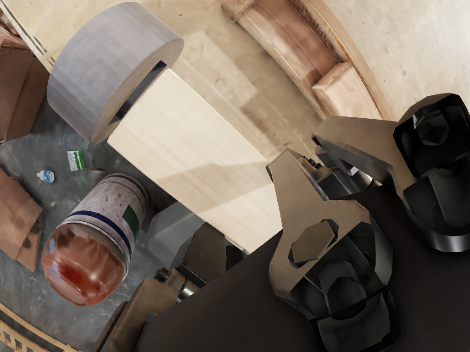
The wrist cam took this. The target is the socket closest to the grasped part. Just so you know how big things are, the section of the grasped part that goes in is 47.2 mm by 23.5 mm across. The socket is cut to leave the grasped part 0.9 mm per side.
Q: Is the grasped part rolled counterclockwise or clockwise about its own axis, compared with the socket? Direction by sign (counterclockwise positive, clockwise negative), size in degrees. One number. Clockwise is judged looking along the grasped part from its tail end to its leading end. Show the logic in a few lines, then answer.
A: Across its leading end, its midline runs from (112, 139) to (169, 71)
Matched to the socket, that would run from (114, 138) to (169, 70)
So it's rolled about 7° clockwise
Final answer: -7
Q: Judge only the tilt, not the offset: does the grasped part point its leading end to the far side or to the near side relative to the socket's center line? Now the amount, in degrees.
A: 1° to the far side
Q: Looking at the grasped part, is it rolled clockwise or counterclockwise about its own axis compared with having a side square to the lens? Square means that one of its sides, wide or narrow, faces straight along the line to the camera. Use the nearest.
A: Counterclockwise
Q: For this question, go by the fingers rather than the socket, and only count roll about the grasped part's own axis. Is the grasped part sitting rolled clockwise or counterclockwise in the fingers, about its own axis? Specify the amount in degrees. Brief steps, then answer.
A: Across its leading end, its midline runs from (112, 139) to (169, 71)
Square in the fingers, that would run from (114, 137) to (169, 70)
So it's rolled about 8° clockwise
Final answer: 8° clockwise
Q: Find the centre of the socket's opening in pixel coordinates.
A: (137, 92)
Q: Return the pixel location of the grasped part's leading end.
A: (139, 104)
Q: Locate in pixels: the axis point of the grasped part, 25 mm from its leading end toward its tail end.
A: (173, 135)
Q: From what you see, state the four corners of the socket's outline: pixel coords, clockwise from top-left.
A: (160, 59), (167, 65), (121, 119), (107, 125)
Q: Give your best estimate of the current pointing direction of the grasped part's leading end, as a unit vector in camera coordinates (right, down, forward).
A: [-0.70, -0.62, -0.35]
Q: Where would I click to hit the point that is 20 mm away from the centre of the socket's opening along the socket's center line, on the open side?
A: (160, 112)
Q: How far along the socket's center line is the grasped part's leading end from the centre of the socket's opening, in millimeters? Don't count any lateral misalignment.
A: 9.8 mm
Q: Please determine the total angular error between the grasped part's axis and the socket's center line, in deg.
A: 1
